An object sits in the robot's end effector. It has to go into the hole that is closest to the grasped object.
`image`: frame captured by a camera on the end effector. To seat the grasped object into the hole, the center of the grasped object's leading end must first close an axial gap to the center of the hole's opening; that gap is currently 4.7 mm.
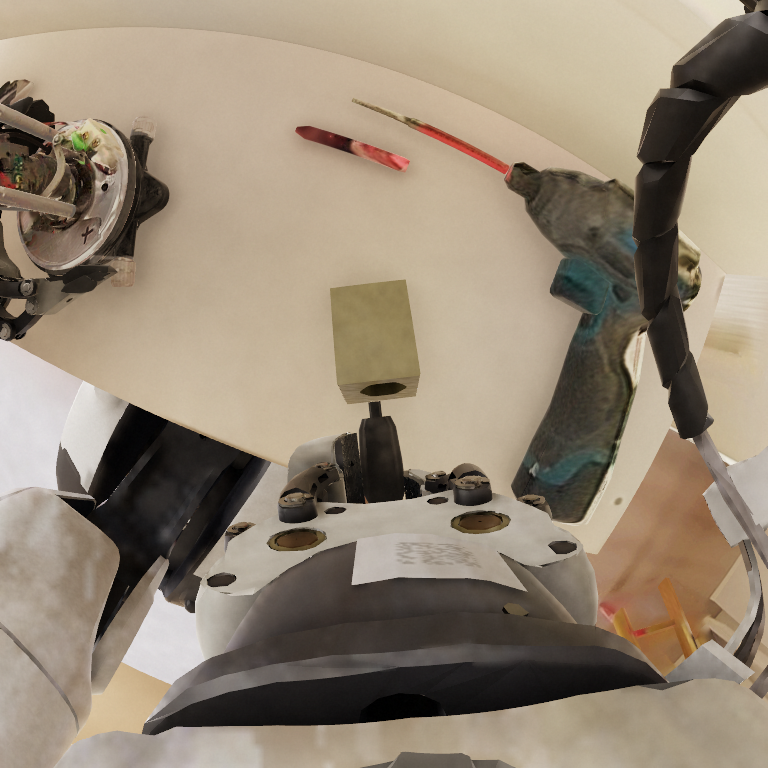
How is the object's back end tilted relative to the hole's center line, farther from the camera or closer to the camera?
Farther

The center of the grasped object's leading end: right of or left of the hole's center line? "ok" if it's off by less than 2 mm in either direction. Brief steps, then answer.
Leading end at (374, 401), hole at (383, 389)
Gap along the axis ≈ 4.7 mm
Pushed straight in, it lands at (373, 391)
Its miss has a component of 10.3 px left
Scale that way ≈ 2.22 px/mm
Offset = 10.3 / 2.22 = 4.6 mm
Final answer: Left
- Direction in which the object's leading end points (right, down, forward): [-0.11, -0.99, 0.08]
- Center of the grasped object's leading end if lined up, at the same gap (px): (384, 399)
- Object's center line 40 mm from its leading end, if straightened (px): (384, 491)
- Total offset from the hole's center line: 4.9 mm
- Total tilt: 12°
